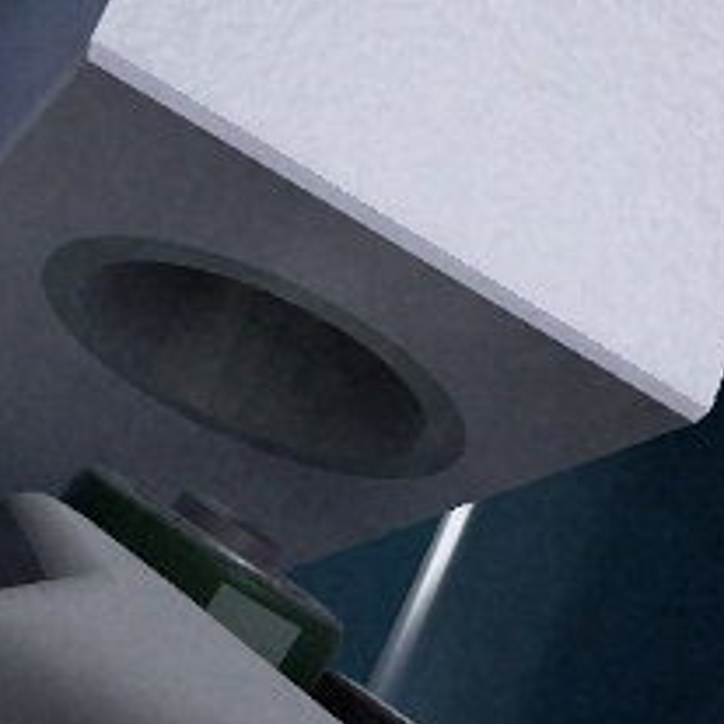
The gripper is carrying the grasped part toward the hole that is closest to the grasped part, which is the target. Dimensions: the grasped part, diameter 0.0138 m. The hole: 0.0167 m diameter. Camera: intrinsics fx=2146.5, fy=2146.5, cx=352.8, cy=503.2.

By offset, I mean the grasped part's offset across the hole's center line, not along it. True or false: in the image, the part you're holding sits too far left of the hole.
False

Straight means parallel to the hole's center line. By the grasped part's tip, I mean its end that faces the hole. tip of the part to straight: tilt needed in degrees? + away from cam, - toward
+20°

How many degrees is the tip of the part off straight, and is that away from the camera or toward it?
20°, toward the camera

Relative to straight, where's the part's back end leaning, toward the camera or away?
It's leaning away from the camera.

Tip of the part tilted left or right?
Right

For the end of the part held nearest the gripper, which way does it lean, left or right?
left
